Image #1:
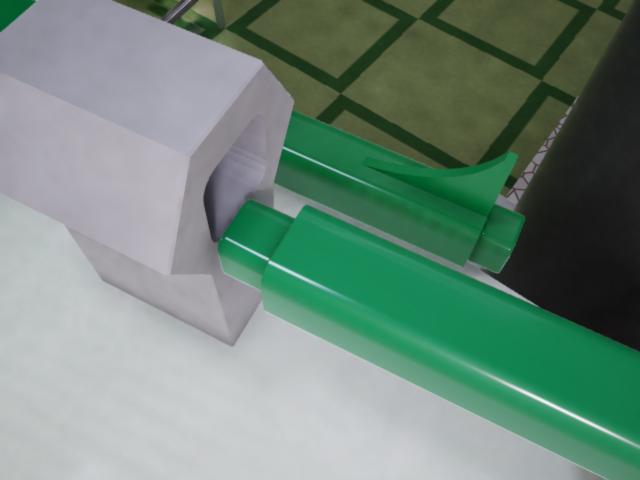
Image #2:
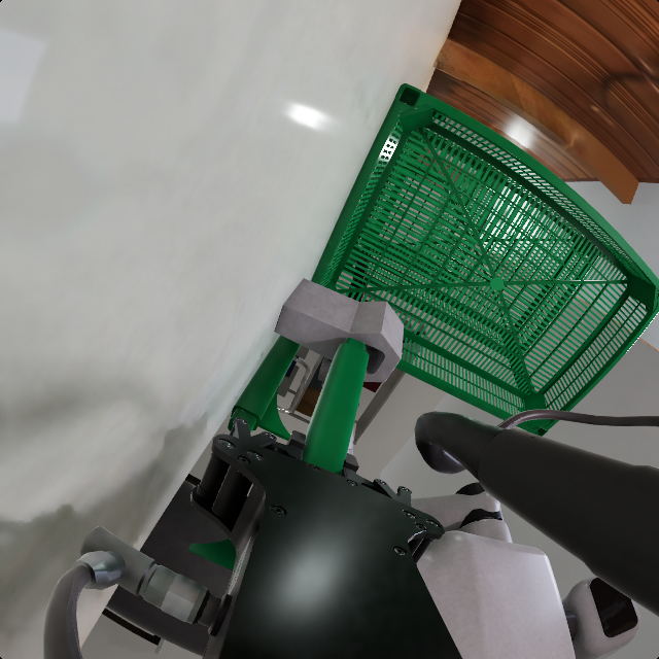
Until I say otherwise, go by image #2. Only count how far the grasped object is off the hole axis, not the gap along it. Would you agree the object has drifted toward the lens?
Yes
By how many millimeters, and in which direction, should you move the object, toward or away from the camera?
10 mm away from the camera
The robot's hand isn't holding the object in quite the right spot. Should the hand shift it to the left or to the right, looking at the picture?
It should shift it to the right.
